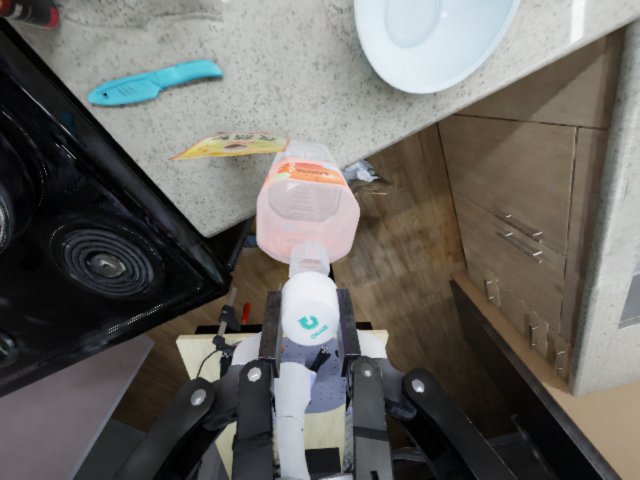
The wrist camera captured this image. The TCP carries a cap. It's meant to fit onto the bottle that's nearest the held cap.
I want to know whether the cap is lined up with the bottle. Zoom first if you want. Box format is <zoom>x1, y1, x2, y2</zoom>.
<zoom>260, 210, 400, 350</zoom>
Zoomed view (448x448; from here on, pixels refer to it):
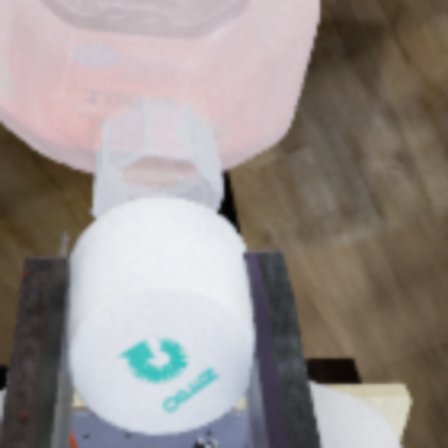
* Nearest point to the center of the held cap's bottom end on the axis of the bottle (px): (161, 274)
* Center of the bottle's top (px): (158, 202)
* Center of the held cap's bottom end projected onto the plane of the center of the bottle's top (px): (156, 202)
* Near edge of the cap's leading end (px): (156, 195)
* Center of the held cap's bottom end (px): (159, 274)

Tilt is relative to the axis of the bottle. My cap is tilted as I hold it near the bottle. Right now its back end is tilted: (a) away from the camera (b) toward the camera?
b
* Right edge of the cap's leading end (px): (249, 269)
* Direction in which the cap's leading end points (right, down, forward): [-0.06, -0.38, 0.92]
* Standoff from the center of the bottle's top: 20.4 mm
